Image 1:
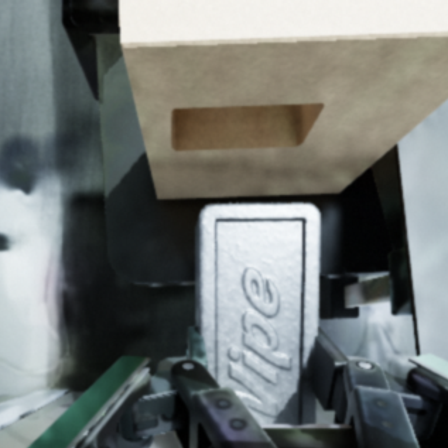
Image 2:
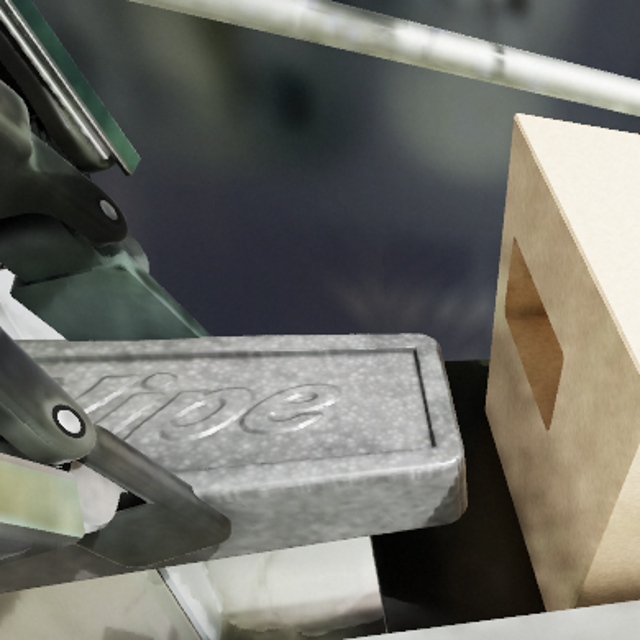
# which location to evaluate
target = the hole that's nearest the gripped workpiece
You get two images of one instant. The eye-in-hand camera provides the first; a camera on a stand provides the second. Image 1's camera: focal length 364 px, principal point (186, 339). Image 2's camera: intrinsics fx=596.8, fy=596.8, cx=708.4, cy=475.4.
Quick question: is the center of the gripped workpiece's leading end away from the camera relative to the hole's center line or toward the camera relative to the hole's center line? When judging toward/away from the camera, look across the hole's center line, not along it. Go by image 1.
away
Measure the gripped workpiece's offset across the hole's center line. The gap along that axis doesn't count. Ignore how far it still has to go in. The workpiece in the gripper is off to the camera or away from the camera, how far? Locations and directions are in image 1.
Away from the camera, 28.4 mm.
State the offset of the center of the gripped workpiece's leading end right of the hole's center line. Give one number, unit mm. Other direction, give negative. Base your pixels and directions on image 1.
3.9
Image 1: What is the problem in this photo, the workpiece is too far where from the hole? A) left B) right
B
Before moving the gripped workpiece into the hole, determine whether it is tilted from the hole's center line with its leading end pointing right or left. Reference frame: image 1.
right
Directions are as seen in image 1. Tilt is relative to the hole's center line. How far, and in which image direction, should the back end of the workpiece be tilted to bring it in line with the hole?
2° to the right
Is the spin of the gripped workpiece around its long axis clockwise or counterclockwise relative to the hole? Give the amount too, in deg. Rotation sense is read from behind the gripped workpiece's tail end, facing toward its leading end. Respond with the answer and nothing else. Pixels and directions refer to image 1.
0 degrees
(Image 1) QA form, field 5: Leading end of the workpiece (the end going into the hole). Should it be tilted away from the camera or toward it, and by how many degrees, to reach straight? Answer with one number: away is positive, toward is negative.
2°
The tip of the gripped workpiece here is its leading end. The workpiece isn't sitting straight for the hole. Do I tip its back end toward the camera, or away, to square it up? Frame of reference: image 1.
Toward
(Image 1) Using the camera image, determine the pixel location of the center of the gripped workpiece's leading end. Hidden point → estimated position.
(253, 209)
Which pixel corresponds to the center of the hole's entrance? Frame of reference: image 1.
(241, 129)
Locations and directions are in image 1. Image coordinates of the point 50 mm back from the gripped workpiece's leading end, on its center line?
(252, 321)
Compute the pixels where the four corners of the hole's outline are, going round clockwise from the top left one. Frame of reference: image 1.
(168, 108), (328, 103), (300, 146), (172, 151)
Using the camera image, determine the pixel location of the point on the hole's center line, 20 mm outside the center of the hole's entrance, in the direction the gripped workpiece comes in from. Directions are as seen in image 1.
(242, 184)
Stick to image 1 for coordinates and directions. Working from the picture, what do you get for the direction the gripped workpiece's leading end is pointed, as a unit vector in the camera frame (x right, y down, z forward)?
[-0.01, -1.00, -0.07]
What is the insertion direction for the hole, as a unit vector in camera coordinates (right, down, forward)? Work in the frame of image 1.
[-0.03, -1.00, -0.04]
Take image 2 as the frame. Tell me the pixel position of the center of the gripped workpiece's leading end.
(456, 425)
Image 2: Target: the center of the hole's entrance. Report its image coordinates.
(530, 332)
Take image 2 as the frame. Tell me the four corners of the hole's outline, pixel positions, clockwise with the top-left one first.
(513, 231), (565, 358), (548, 435), (503, 313)
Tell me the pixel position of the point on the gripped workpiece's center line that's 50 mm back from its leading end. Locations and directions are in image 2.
(244, 443)
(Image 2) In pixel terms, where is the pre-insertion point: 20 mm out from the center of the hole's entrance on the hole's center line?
(455, 333)
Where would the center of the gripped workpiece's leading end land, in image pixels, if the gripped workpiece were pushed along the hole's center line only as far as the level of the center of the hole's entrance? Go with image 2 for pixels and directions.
(527, 420)
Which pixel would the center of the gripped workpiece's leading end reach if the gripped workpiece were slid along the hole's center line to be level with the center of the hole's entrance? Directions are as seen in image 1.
(252, 161)
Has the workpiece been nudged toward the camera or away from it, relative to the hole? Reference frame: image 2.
Away from it
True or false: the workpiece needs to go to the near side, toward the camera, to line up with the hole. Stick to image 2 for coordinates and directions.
True
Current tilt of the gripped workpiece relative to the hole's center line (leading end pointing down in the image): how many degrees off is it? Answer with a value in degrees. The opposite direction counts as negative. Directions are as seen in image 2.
0
